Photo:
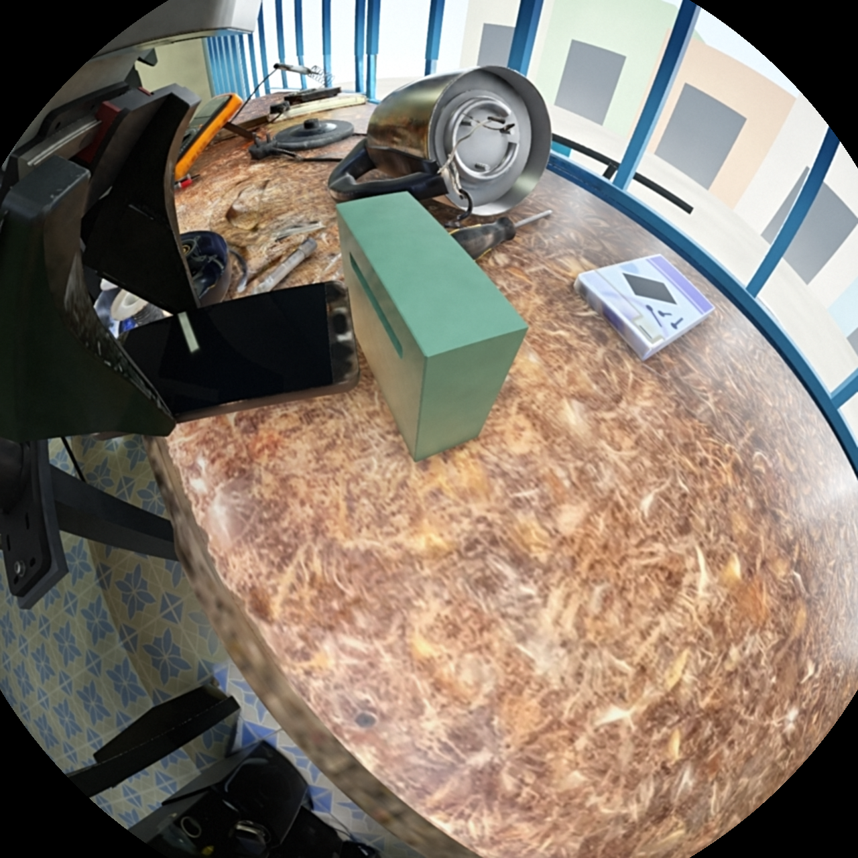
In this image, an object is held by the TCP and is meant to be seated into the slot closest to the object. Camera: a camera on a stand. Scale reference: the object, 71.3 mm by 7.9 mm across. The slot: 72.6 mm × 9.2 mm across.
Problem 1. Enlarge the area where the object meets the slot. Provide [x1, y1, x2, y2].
[60, 160, 470, 570]
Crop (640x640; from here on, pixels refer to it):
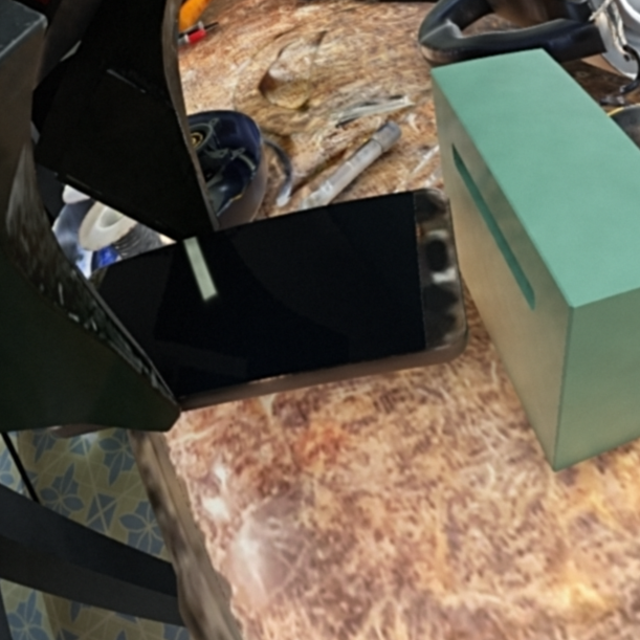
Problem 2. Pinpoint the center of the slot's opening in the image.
[487, 216]
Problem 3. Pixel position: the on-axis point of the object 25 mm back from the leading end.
[378, 273]
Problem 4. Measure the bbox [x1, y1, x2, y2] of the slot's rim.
[452, 142, 534, 311]
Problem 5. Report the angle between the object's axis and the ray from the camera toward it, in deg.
88.6
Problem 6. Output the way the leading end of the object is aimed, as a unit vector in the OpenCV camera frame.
[0.97, -0.16, 0.20]
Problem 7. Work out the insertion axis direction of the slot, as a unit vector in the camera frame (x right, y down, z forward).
[0.90, -0.35, 0.25]
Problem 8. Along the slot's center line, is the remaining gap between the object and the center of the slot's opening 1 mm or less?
no
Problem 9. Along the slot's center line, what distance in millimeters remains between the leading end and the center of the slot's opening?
10 mm
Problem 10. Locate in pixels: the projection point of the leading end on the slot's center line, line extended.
[453, 226]
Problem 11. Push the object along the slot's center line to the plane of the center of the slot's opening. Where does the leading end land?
[489, 251]
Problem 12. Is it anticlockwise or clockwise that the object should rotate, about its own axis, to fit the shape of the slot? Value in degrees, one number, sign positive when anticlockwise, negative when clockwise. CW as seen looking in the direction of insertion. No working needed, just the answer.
-1.0
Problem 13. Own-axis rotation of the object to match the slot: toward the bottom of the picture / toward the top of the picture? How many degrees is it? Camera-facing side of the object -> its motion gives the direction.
1.0° down
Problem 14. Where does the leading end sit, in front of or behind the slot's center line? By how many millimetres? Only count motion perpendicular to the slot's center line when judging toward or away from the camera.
11 mm behind
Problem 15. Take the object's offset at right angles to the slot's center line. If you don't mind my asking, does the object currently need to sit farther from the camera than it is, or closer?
closer
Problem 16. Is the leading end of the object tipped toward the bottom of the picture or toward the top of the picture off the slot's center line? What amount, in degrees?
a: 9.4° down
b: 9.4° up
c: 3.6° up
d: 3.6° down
a
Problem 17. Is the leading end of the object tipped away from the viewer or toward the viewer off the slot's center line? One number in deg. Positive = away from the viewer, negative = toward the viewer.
-6.9
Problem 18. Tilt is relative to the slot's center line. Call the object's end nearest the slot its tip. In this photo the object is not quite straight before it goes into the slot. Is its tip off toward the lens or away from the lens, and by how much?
Toward the lens, 6.9°
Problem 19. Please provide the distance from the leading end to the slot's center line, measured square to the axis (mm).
15
